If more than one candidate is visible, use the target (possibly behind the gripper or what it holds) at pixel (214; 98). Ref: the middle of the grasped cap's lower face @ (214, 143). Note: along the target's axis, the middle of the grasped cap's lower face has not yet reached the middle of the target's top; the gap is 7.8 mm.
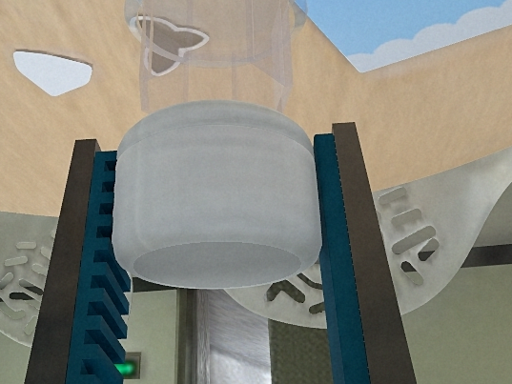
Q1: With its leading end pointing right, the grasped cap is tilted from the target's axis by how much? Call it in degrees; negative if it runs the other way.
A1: -1.1
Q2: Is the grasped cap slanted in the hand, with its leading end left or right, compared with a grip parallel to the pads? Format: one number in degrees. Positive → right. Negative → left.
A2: 0.3
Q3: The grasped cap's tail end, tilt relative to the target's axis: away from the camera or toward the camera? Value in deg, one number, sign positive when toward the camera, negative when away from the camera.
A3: 0.7
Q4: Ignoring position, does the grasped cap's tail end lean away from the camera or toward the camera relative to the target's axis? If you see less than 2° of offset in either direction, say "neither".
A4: neither
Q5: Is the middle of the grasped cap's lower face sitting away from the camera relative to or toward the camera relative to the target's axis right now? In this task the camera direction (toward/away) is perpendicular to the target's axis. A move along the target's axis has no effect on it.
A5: away
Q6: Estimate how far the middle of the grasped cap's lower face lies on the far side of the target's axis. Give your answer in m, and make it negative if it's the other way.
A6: 0.0020
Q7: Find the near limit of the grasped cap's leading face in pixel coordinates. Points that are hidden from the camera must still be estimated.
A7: (214, 94)
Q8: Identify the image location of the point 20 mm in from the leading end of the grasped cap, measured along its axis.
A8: (216, 256)
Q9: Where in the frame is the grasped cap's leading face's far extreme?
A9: (214, 180)
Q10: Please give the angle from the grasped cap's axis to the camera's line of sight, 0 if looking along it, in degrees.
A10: 63.0°
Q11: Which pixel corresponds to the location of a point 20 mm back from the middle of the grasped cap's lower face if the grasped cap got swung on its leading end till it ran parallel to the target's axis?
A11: (214, 257)
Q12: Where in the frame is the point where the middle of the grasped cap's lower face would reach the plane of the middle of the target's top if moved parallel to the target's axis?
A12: (214, 103)
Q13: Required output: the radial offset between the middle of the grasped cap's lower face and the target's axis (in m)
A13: 0.0020 m
